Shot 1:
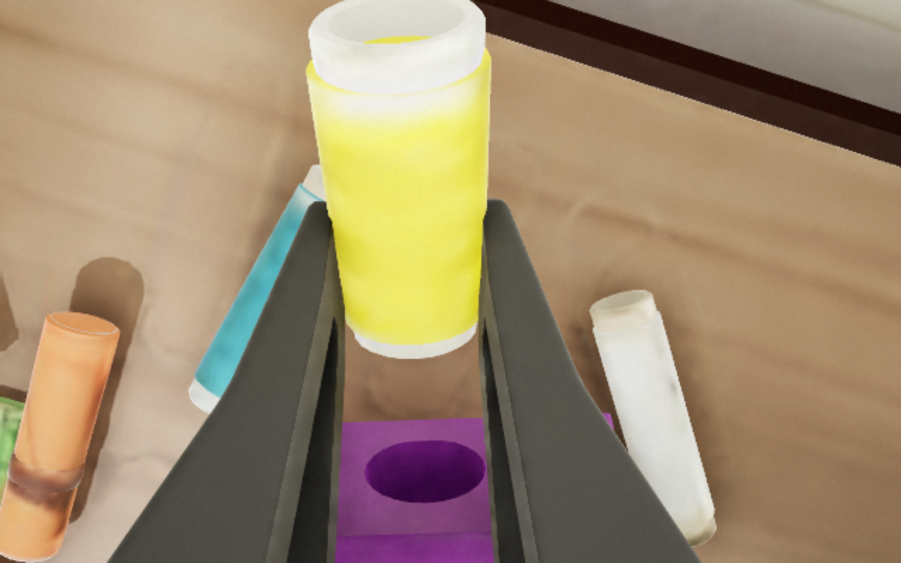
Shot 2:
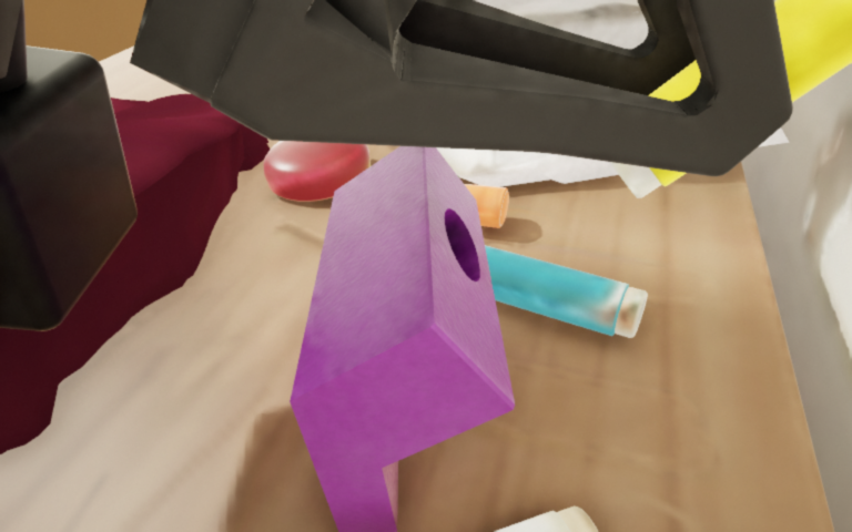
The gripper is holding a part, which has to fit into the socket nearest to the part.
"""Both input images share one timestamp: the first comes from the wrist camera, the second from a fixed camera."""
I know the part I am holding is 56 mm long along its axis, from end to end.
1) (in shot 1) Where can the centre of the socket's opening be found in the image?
[425, 471]
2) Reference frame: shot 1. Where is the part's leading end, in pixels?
[415, 331]
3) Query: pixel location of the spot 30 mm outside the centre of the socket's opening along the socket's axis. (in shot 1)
[415, 359]
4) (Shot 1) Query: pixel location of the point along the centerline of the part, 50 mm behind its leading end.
[393, 63]
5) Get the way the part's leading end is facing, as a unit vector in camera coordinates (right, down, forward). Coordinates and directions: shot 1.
[0.01, 0.63, 0.77]
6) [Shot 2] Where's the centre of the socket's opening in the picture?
[462, 242]
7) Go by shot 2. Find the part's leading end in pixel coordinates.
[614, 170]
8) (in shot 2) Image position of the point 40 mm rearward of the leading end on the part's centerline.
[828, 17]
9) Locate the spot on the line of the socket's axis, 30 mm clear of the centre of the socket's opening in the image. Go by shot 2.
[593, 166]
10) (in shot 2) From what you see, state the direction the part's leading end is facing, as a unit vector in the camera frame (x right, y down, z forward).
[-0.73, 0.55, 0.41]
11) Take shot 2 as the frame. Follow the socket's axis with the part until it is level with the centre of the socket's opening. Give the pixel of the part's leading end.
[470, 252]
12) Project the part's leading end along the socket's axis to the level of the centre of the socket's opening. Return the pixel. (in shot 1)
[425, 456]
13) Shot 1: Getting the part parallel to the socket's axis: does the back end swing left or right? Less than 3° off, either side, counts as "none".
none
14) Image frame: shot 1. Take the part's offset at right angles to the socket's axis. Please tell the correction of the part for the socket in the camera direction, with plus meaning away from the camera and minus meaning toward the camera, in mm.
-3.1 mm
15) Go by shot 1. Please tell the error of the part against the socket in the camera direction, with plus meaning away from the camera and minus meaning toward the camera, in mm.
+3.1 mm
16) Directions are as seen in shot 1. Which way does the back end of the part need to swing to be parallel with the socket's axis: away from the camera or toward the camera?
Away
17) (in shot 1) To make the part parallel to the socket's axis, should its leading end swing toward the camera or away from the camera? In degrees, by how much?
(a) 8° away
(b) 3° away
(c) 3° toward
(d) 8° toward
d
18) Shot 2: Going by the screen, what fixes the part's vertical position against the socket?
Bring it higher
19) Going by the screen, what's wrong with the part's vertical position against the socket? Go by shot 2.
It's low
